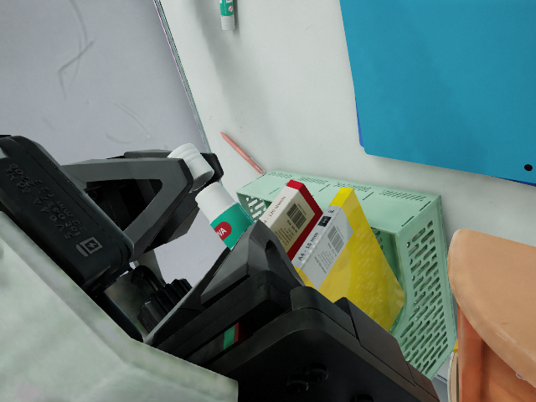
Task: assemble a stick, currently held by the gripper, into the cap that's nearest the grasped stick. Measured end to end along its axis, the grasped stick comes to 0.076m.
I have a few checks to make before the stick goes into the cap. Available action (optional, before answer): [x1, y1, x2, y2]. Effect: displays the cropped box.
[160, 140, 270, 250]
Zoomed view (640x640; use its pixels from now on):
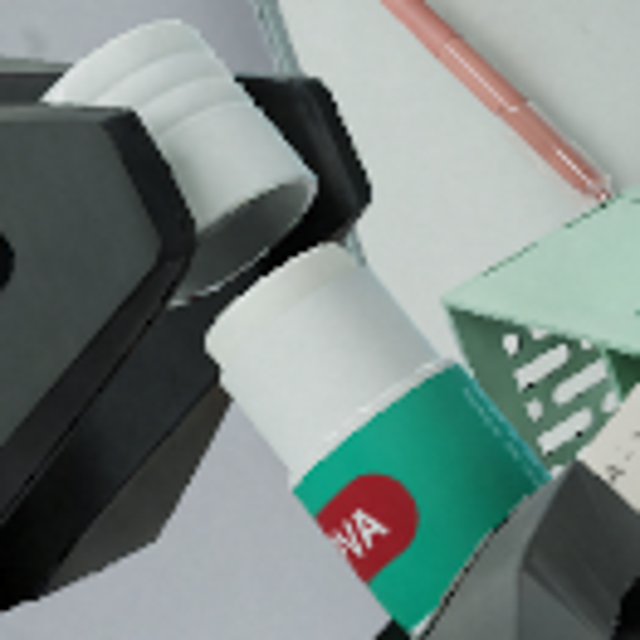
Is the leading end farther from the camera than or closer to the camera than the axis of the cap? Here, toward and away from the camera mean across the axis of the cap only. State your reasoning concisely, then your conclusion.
Leading end at (270, 292), cap at (234, 242)
Gap along the axis ≈ 7.3 mm
Pushed straight in, it lands at (222, 232)
Its miss has a component of 14.9 px closer to the camera
Scale that way ≈ 3.11 px/mm
Offset = 14.9 / 3.11 = 4.8 mm
Answer: Closer
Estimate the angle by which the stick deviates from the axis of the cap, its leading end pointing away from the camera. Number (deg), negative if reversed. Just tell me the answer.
-4
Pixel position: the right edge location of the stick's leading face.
(338, 240)
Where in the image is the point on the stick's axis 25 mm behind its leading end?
(436, 502)
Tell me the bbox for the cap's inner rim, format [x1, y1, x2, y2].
[157, 182, 309, 301]
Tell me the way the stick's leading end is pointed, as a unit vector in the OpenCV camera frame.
[-0.62, -0.78, 0.07]
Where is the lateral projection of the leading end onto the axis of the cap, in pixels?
(280, 300)
